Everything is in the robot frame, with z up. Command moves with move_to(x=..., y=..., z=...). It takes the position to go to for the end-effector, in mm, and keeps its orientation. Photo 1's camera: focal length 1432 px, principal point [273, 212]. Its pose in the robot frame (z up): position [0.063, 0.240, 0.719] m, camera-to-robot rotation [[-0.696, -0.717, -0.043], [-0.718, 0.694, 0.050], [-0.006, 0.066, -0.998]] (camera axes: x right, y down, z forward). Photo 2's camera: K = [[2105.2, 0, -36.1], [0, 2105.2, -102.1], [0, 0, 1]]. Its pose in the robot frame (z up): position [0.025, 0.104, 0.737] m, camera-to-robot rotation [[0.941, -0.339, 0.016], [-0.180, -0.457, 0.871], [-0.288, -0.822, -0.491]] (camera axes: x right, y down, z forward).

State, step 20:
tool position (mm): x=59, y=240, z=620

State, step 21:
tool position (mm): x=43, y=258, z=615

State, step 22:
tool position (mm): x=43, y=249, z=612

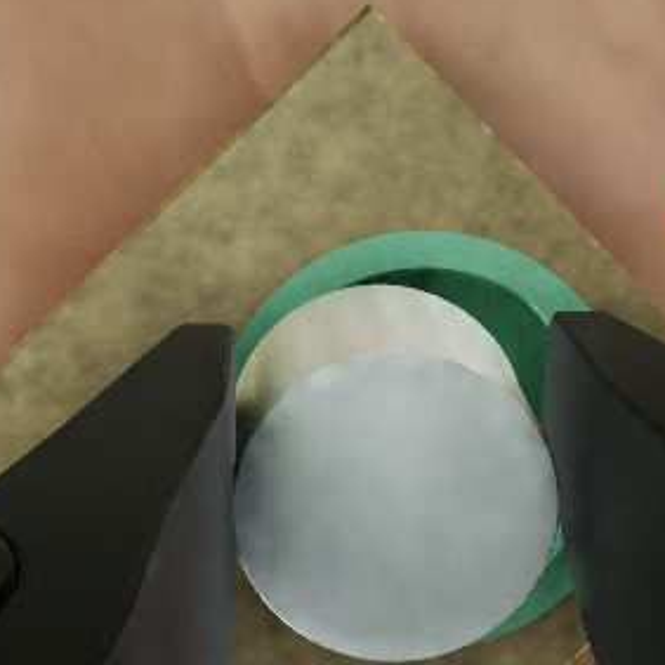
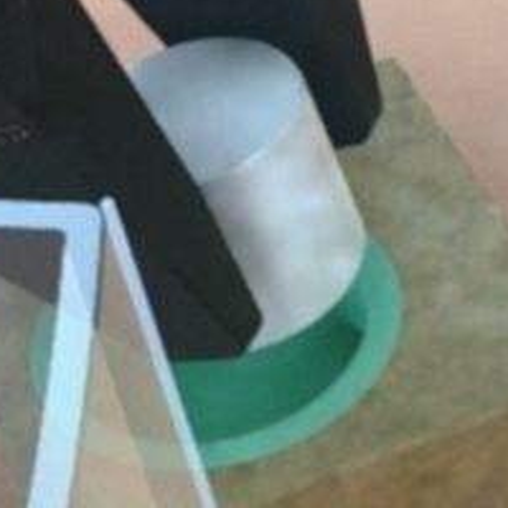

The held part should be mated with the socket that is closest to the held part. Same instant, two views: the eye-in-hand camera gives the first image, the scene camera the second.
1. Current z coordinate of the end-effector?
612

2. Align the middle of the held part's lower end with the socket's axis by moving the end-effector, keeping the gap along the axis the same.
move_to(x=39, y=248, z=612)
